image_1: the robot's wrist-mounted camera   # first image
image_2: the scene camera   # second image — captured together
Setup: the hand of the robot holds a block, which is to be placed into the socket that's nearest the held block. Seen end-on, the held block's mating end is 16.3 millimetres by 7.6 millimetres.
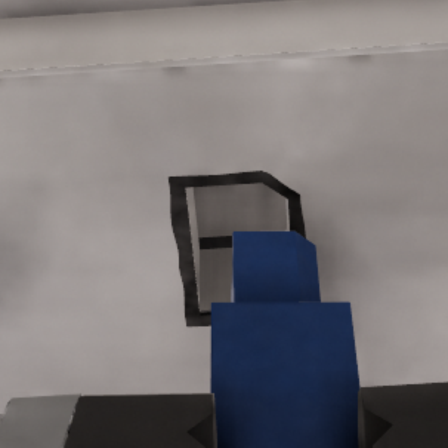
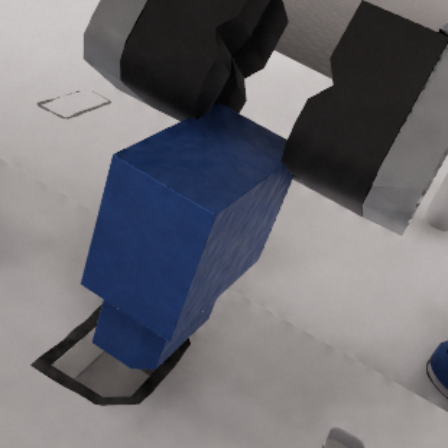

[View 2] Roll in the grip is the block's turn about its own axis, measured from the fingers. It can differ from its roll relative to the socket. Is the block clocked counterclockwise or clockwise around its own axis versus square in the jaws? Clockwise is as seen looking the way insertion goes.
clockwise

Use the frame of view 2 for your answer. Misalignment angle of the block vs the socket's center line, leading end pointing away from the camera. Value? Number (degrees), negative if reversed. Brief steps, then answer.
If it were straight, the block would be seen about 53° from end-on
It's seen about 49° from end-on
Its back end leans 53 - 49 = 4° closer to the camera, so its leading end points farther from the camera
So: 4

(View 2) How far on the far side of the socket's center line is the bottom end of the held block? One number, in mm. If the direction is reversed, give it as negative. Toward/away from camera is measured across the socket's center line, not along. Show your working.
View 2: leading end at (157, 326), socket at (125, 347)
View 1: leading end at (271, 285), socket at (241, 251)
Let g be the gap along the axis, d the offset away from view 2's camera, and s the offset to the right in view 2
s ≈ 2.8 mm
In view 2 it looks 3.6 mm out along the axis: 0.77 g + 0.64 d - 0.01 s = 3.6
In view 1 it looks 3.2 mm out along the axis: 0.75 g - 0.62 d - 0.2 s = 3.2
Solving: g = 4.9 mm, d = -0.2 mm
So: -0.2

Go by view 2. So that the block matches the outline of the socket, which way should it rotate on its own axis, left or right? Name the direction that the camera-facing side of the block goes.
right

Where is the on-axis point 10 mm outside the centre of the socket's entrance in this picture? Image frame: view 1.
(245, 339)

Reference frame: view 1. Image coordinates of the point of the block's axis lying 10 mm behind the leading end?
(276, 386)

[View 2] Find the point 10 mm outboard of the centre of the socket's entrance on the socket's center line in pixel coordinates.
(148, 284)

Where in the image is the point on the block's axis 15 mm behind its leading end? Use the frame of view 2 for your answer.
(191, 227)

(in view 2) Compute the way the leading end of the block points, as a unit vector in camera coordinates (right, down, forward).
[-0.30, 0.77, 0.56]

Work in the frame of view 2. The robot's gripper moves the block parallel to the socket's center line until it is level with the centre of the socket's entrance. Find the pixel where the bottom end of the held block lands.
(146, 355)

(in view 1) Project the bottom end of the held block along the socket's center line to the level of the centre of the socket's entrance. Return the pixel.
(269, 244)

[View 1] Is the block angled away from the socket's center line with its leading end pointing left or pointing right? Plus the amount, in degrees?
1 deg right
